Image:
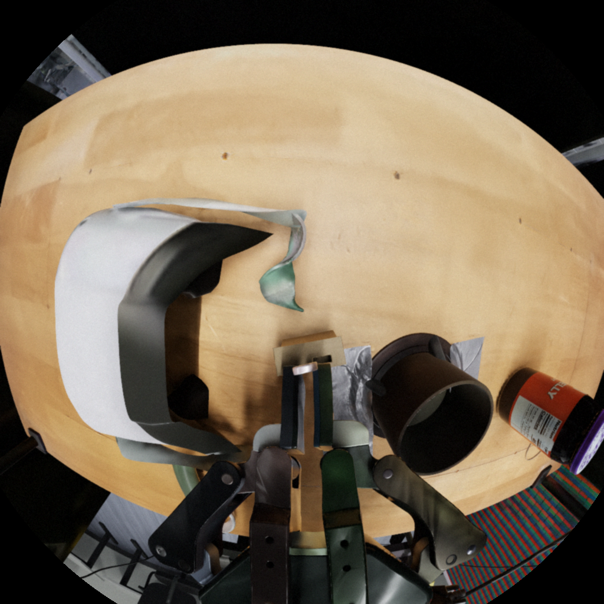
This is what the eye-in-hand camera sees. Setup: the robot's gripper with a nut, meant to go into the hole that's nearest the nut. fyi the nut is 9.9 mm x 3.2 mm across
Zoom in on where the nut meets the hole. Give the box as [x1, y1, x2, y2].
[270, 300, 370, 400]
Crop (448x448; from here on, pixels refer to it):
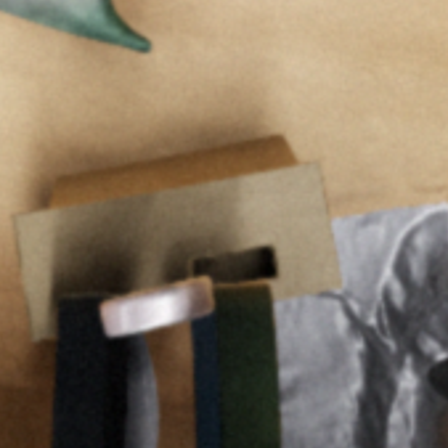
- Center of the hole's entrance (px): (233, 269)
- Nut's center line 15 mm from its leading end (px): (159, 305)
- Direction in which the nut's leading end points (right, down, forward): [0.09, 0.22, 0.97]
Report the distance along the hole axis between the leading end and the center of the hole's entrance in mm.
Hard to tell when looking along the axis: about 9 to 23 mm. A side view would settle it.
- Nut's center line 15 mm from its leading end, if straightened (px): (159, 304)
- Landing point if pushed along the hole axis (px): (178, 295)
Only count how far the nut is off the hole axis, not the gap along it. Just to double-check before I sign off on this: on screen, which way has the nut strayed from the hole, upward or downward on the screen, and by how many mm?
Downward, 3.1 mm
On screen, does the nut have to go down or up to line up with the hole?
Up
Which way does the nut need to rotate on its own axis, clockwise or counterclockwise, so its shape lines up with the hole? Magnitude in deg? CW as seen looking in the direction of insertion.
4° clockwise
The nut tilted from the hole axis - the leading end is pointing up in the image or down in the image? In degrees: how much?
0°
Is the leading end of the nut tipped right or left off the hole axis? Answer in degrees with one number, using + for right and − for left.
0
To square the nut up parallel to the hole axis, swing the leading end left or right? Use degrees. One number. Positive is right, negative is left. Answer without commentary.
0
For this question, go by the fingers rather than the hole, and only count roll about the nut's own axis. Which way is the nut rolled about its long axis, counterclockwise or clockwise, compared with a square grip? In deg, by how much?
10° counterclockwise
